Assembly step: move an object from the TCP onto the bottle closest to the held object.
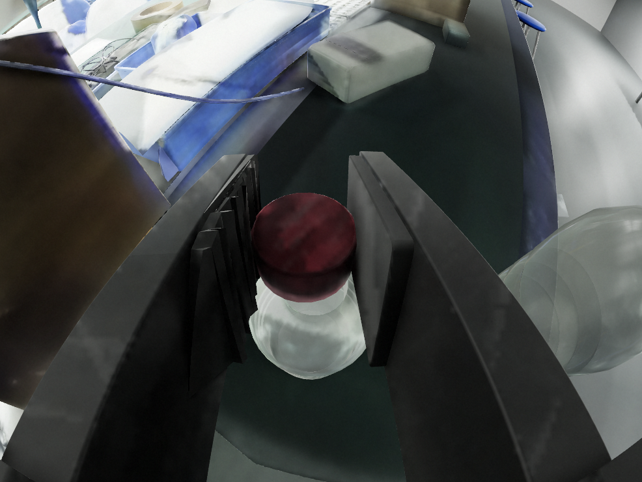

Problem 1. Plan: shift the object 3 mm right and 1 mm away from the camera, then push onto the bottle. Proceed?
No. Tilt the object's top 9° toward the camera, pivoting on its bottom. Then make that move, and slide it straight on.
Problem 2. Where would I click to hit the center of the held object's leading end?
(304, 261)
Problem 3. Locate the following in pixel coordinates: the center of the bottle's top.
(314, 282)
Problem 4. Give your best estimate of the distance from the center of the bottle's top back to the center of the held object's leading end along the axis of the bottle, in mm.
18
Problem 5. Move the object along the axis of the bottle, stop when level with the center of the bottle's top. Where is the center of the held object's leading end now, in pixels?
(305, 283)
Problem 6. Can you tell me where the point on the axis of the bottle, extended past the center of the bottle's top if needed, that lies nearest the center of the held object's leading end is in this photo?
(315, 259)
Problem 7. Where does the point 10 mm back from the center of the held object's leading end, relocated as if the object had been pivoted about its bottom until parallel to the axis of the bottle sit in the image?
(304, 244)
